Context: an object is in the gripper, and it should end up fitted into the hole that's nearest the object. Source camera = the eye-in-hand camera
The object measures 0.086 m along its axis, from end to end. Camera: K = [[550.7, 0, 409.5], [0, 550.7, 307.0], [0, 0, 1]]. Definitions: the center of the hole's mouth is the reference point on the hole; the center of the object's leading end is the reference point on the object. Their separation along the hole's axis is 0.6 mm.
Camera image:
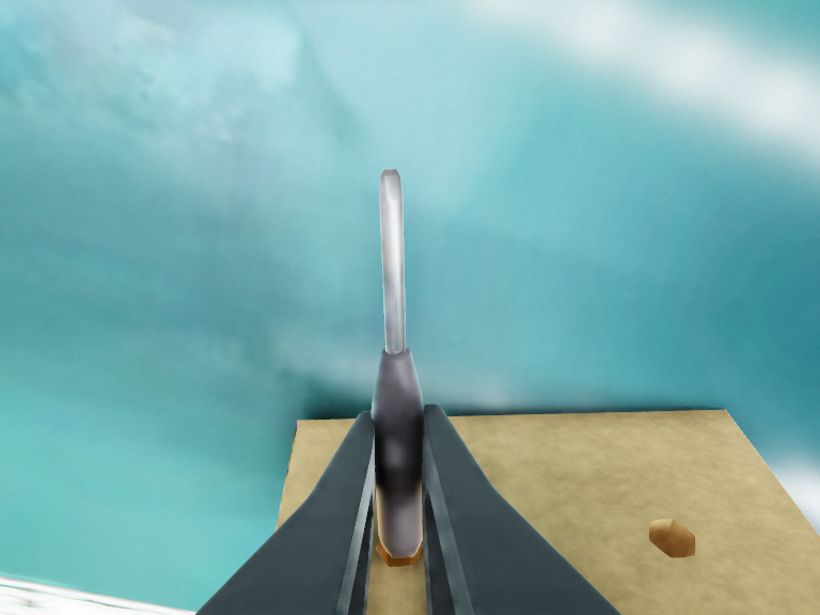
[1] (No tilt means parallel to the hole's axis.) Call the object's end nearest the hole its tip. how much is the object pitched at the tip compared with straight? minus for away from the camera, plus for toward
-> +4°
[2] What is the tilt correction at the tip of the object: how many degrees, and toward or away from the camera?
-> 4° away from the camera
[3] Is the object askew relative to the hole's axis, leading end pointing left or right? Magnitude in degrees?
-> 0°
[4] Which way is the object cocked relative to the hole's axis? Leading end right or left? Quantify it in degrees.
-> 0°
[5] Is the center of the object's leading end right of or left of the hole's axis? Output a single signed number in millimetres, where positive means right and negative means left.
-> 1
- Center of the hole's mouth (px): (399, 546)
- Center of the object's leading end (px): (401, 545)
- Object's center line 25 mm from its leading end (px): (399, 463)
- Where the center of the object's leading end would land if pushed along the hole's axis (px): (401, 546)
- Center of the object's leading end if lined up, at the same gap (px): (399, 544)
